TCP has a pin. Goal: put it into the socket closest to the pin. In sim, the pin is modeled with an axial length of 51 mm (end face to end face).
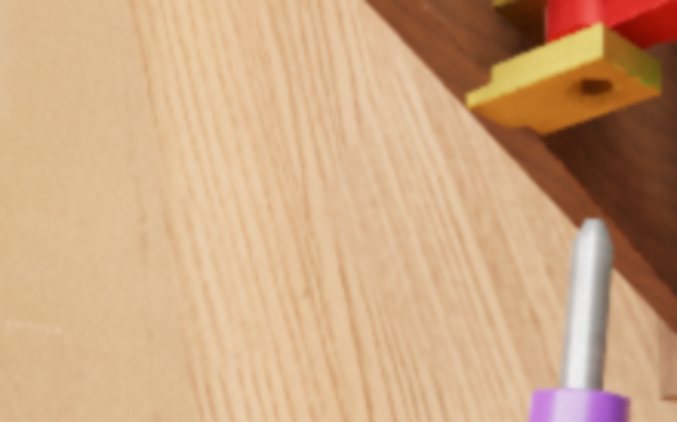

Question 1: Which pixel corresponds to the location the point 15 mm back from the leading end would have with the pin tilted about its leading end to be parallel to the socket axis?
(597, 323)
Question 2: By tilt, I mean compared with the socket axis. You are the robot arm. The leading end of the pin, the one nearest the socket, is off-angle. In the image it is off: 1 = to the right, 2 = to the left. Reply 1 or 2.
1
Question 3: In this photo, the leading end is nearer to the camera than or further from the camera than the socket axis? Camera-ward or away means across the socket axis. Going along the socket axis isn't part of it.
Nearer
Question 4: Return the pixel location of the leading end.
(594, 220)
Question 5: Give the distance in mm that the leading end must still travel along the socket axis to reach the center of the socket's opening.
23.7 mm
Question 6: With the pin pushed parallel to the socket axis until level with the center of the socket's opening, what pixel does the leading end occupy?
(591, 73)
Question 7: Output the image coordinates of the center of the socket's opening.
(592, 90)
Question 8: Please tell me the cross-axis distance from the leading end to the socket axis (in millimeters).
5.7
